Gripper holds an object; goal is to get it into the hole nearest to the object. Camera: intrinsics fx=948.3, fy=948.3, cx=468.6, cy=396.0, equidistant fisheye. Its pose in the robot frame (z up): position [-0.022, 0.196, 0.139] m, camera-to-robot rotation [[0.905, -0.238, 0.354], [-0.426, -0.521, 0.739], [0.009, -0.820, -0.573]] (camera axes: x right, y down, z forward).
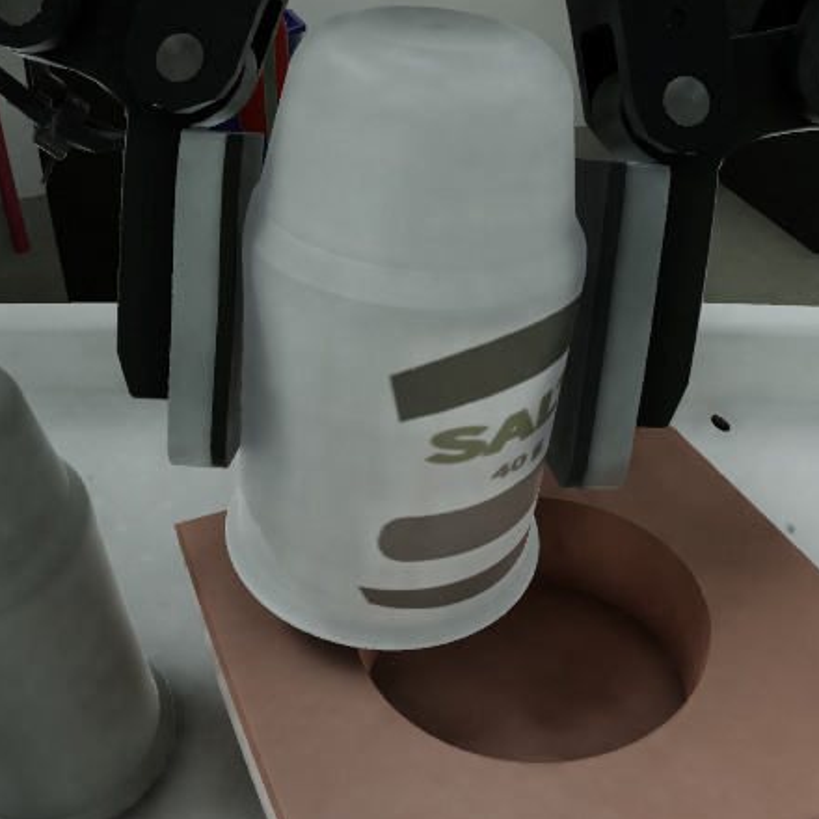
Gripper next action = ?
Tilt the object's top 7° to the left, pivoting on its leading end. Shift the object 21.3 mm to the right and 11.5 mm nearer to the camera. Then push it straight in.
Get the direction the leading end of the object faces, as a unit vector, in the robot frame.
[-0.10, 0.07, -0.99]
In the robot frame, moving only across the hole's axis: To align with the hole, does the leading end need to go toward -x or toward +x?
+x
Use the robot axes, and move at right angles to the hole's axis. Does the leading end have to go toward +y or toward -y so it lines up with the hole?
-y
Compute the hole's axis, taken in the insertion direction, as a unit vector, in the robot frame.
[0.00, 0.00, -1.00]
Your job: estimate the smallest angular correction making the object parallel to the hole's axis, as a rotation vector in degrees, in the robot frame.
[-4, -6, 0]
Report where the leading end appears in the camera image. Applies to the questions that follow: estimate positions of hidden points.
(382, 535)
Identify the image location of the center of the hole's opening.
(534, 613)
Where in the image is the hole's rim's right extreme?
(708, 609)
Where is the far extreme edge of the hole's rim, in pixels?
(524, 496)
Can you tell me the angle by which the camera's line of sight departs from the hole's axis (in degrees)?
42°
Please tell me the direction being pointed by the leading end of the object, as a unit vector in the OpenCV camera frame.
[-0.13, 0.80, 0.58]
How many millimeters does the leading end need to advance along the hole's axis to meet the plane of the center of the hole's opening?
3.8 mm
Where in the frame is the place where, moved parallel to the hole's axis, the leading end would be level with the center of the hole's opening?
(383, 554)
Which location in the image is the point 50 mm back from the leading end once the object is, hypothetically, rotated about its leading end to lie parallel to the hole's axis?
(363, 211)
